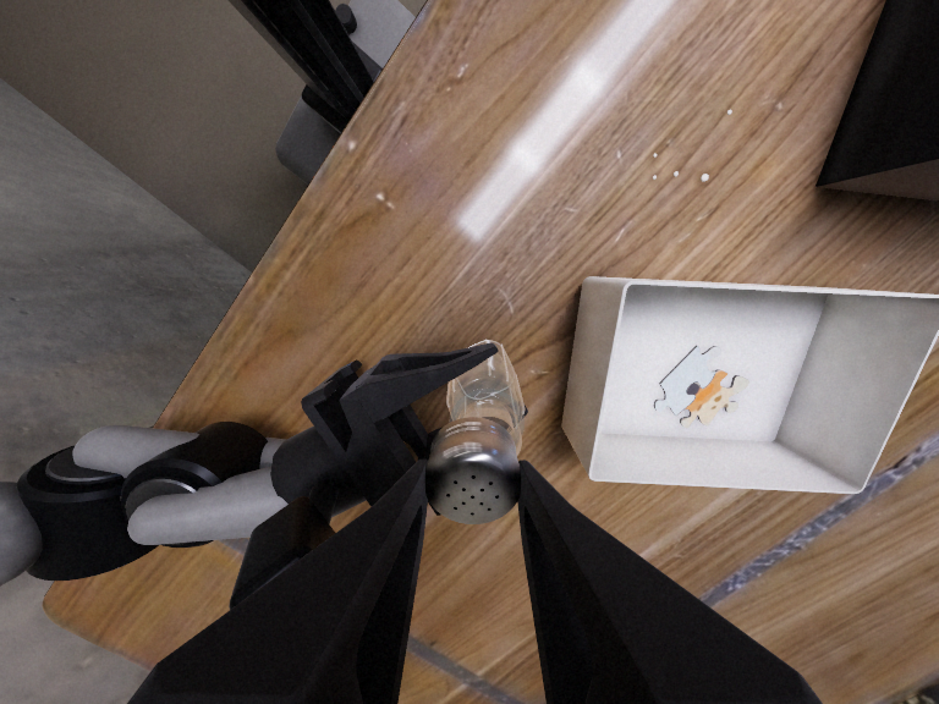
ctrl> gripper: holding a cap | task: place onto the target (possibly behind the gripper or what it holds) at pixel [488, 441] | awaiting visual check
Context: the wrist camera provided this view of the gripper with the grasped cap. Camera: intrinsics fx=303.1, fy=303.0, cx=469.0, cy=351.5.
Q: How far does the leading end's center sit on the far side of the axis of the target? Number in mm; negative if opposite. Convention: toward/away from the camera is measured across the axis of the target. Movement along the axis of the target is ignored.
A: -5
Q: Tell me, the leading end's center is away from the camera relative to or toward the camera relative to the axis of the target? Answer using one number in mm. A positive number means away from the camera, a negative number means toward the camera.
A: -5
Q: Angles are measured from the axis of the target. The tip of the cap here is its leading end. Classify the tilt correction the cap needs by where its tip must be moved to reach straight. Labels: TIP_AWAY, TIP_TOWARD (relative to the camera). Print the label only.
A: TIP_AWAY
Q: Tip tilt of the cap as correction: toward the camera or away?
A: As correction, the tip should be tilted 5.8° away from the camera.
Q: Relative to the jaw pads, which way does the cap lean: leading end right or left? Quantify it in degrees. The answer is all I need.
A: Right, 0.4°
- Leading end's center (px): [473, 452]
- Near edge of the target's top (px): [487, 410]
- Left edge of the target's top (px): [454, 442]
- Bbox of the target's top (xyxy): [455, 411, 522, 470]
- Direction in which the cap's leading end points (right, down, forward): [0.02, -0.37, 0.93]
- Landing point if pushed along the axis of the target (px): [473, 432]
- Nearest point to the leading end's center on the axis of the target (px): [489, 463]
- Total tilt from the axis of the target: 5.8°
